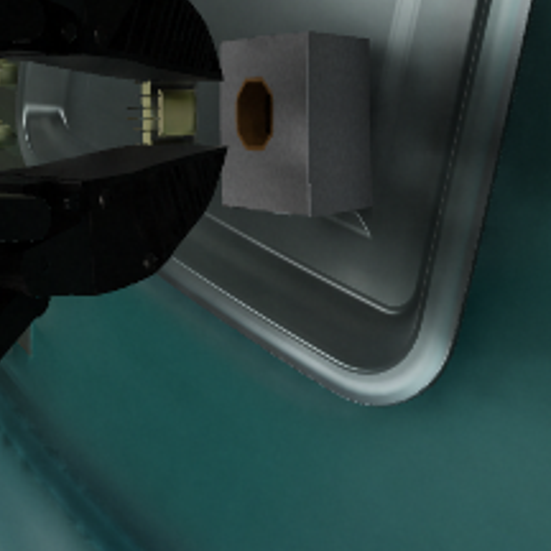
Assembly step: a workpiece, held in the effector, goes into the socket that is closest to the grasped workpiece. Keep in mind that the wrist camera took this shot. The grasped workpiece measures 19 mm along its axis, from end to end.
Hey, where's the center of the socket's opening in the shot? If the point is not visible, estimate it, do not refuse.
(254, 114)
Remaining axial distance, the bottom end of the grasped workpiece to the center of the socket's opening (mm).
21.8 mm
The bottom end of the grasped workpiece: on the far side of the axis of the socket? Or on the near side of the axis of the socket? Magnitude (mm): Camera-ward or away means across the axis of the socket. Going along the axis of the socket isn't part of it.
Far side, 1.6 mm
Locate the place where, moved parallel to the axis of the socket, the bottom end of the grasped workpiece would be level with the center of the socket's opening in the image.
(250, 112)
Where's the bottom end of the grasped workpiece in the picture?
(193, 112)
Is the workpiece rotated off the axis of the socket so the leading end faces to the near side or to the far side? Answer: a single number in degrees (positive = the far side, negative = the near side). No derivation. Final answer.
-12
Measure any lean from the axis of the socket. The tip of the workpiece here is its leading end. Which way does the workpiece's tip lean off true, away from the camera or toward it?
Toward
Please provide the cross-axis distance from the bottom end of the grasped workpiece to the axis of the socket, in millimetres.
1.7 mm
